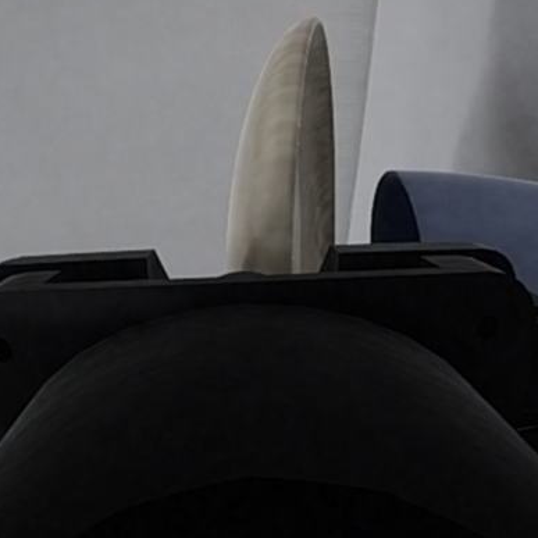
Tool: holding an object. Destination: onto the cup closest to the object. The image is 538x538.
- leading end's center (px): (324, 268)
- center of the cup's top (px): (392, 263)
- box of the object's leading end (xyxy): [290, 17, 335, 521]
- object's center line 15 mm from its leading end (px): (288, 267)
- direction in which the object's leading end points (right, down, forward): [0.99, 0.03, -0.10]
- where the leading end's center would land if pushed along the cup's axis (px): (392, 263)
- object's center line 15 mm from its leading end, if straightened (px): (287, 271)
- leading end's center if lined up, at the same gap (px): (324, 268)

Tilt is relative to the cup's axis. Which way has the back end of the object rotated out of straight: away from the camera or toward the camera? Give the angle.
Away from the camera, 11°

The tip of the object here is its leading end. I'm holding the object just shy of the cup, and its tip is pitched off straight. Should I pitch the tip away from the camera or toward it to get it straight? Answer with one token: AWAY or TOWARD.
AWAY

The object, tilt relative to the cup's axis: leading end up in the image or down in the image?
down

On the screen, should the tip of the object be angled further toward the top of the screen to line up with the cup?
Yes
